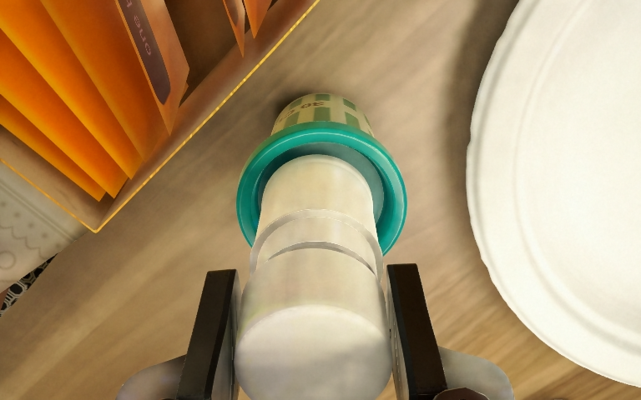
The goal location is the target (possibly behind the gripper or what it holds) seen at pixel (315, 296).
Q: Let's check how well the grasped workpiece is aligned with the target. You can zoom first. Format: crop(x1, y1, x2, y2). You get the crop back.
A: crop(190, 170, 420, 400)
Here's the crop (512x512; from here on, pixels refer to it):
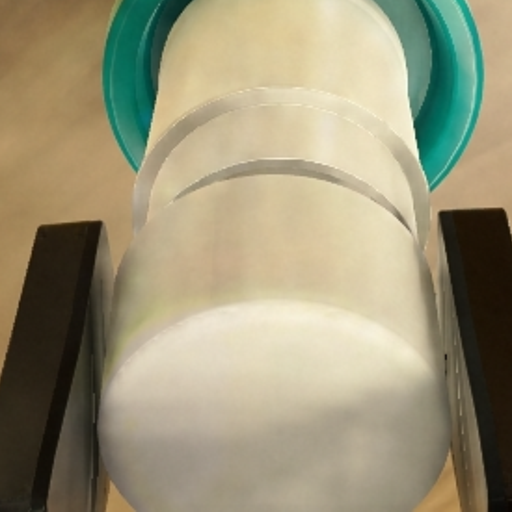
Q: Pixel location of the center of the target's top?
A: (279, 281)
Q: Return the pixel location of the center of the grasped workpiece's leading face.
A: (274, 304)
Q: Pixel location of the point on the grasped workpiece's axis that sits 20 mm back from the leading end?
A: (274, 448)
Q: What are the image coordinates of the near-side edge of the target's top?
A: (284, 157)
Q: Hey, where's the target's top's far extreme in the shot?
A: (275, 395)
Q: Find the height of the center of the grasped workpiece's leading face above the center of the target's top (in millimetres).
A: 3.9 mm
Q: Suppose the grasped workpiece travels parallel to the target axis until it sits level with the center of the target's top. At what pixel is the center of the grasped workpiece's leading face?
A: (274, 282)
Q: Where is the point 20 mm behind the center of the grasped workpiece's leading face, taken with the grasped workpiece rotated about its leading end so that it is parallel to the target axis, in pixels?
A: (268, 436)
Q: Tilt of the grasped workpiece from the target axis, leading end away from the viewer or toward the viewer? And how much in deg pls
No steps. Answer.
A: Toward, 4.1°
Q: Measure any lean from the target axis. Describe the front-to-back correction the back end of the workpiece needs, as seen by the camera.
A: Leaning toward the camera
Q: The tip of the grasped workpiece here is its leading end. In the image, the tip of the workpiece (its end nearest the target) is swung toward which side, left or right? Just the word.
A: left
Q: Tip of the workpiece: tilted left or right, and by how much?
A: Left by 1.6°
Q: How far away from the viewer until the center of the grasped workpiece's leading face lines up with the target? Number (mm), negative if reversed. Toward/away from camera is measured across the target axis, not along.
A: 0.0
